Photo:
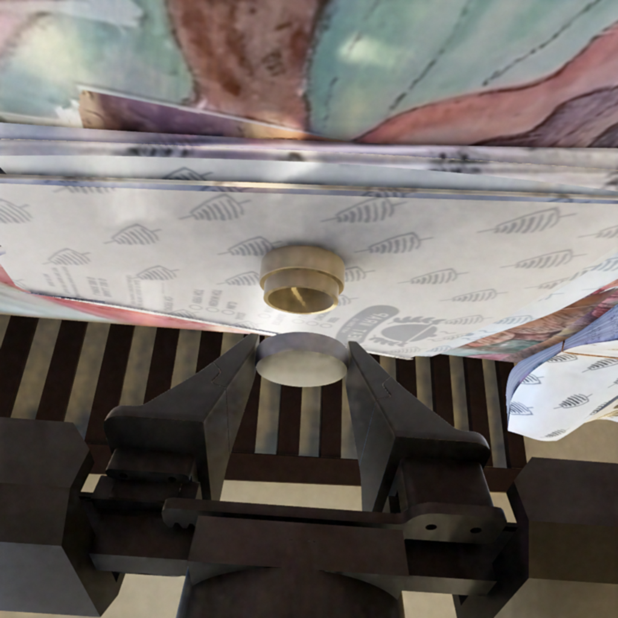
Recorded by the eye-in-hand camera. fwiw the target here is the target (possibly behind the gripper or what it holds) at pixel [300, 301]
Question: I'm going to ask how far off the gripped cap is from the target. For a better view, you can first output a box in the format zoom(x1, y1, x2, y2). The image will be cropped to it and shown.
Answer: zoom(240, 240, 380, 380)
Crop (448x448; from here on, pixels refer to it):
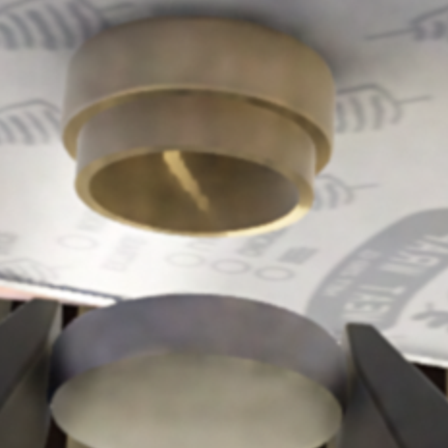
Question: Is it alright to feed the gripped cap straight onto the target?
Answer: Not yet. Swing the gripped cap's back end 9° away from the camera, pivoting on its leading end. Move the gripped cap 0.19 cm left. Then slide it straight on.
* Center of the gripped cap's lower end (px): (198,360)
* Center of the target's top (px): (193,195)
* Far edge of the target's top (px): (192,237)
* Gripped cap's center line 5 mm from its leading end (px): (197,394)
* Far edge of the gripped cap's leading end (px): (195,417)
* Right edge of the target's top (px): (314,201)
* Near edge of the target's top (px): (196,144)
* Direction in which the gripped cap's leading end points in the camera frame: [0.03, -0.86, 0.51]
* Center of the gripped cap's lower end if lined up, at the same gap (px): (184,359)
